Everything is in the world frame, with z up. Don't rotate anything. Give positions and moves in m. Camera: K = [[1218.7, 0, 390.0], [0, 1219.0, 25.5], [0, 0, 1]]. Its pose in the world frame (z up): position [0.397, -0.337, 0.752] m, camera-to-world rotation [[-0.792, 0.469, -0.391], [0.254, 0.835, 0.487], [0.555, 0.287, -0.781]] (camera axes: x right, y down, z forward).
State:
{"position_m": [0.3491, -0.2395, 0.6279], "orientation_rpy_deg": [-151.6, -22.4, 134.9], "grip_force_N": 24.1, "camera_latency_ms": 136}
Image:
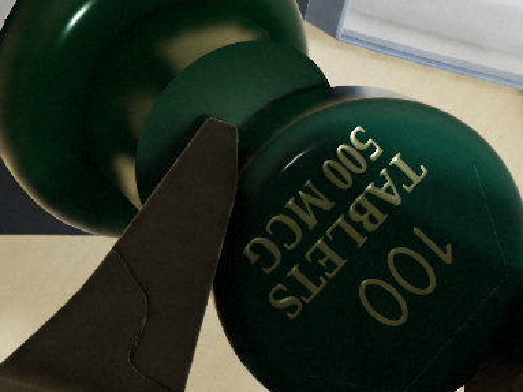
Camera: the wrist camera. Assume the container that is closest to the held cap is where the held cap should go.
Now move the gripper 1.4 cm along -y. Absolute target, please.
[0.3491, -0.2535, 0.6279]
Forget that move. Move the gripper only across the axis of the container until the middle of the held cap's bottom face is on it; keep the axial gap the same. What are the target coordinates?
[0.3542, -0.2505, 0.6279]
